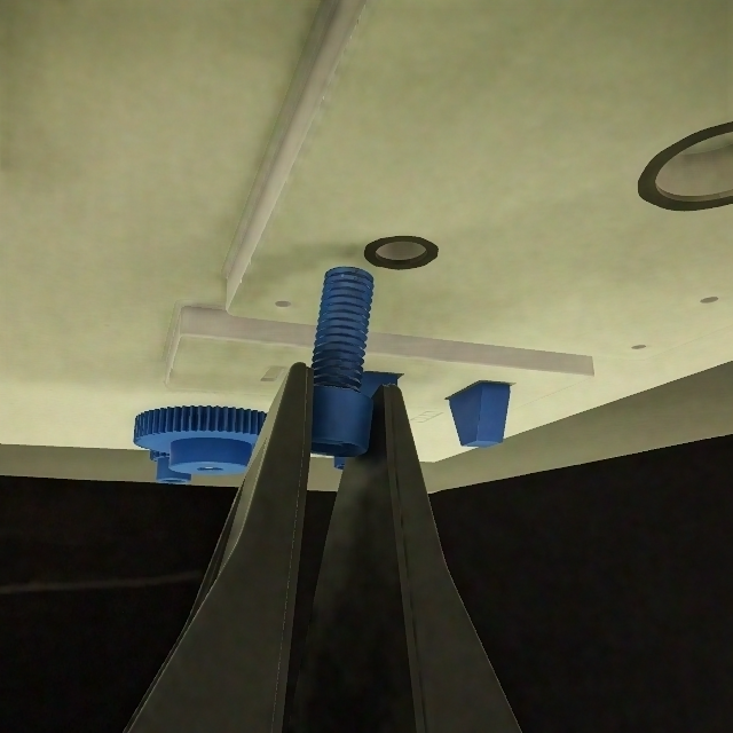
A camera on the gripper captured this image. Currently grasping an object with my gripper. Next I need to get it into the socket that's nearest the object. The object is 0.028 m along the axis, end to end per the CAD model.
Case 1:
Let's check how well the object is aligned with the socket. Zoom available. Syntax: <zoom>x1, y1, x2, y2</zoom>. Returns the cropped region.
<zoom>200, 180, 530, 510</zoom>
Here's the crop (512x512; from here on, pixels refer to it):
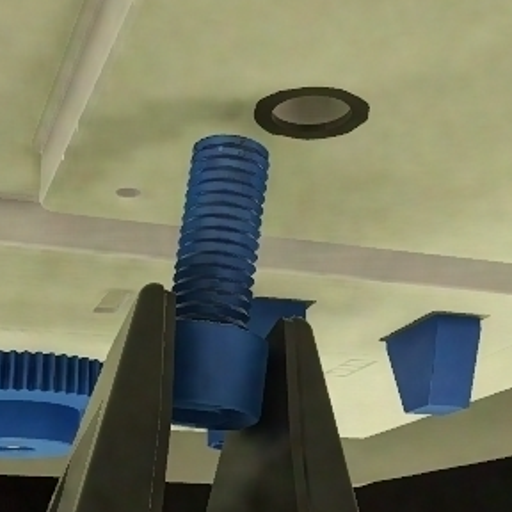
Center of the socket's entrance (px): (311, 114)
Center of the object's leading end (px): (231, 152)
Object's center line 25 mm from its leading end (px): (202, 383)
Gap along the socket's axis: 6.1 mm
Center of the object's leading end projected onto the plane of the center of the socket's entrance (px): (231, 99)
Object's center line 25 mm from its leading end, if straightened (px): (234, 385)
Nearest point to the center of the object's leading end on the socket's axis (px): (313, 165)

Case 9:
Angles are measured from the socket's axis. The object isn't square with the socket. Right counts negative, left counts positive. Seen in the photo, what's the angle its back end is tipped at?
7°

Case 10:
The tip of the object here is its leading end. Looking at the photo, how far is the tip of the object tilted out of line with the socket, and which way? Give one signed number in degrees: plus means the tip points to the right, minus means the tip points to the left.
7°

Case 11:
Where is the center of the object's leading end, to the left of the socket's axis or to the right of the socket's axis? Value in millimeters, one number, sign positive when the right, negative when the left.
-8.7

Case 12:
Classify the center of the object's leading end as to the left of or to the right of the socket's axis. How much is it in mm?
Left, 8.7 mm

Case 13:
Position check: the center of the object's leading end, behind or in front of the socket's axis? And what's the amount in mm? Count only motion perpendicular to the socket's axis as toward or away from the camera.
In front, 3.9 mm

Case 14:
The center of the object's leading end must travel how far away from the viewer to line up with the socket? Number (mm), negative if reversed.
3.9
